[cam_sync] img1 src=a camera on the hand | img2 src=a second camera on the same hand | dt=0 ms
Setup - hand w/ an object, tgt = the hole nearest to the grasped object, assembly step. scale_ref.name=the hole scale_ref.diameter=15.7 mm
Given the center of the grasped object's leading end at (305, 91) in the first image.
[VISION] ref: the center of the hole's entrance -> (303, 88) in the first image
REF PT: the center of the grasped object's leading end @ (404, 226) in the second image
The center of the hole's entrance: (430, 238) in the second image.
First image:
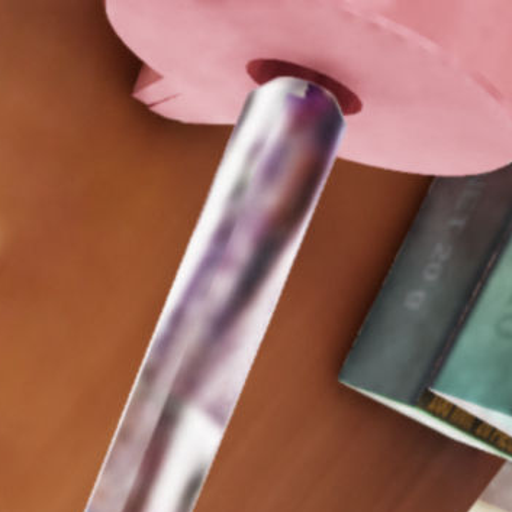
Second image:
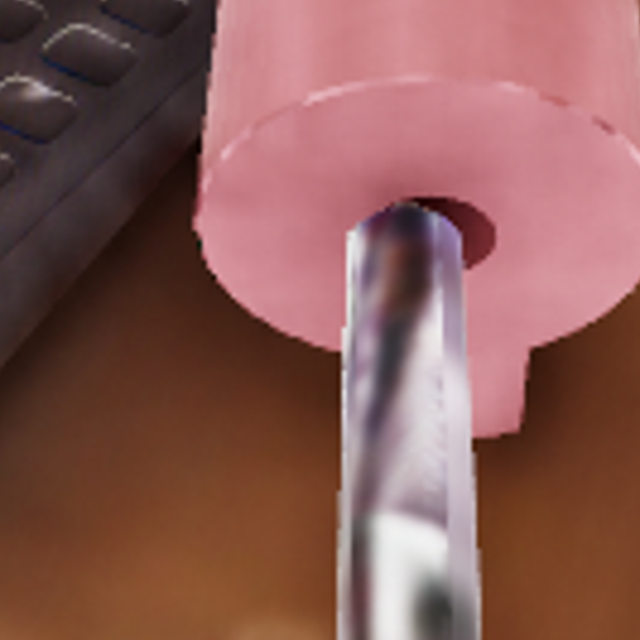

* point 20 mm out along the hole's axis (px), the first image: (238, 242)
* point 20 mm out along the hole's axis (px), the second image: (431, 382)
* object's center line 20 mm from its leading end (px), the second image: (406, 372)
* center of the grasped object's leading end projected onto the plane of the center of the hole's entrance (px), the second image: (405, 214)
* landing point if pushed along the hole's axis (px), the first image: (311, 76)
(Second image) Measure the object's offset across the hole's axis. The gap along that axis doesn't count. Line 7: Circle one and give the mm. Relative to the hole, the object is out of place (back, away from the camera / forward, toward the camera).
Forward, toward the camera, 4.5 mm
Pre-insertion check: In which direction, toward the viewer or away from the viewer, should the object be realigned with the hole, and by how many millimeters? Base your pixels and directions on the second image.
Away from the viewer, 4.5 mm
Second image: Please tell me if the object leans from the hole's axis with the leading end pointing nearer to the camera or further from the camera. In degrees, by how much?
1° further
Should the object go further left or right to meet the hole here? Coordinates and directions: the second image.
right
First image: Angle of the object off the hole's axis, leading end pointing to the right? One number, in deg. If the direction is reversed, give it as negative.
-1
